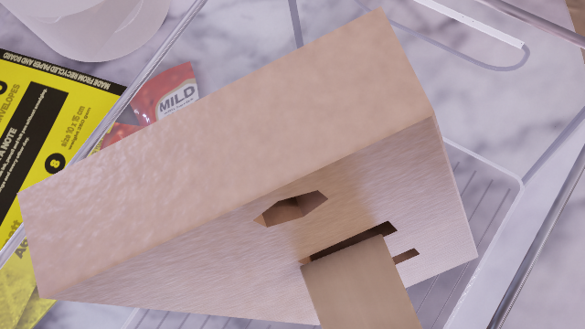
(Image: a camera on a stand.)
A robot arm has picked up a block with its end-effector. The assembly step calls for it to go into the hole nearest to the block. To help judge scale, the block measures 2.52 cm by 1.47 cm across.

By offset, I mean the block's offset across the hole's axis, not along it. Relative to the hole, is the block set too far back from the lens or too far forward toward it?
Too far back from the lens, 4.1 mm.
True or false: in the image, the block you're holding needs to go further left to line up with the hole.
False
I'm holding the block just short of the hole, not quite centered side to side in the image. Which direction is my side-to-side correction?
Rightward.
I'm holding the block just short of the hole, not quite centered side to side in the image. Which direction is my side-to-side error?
Leftward.
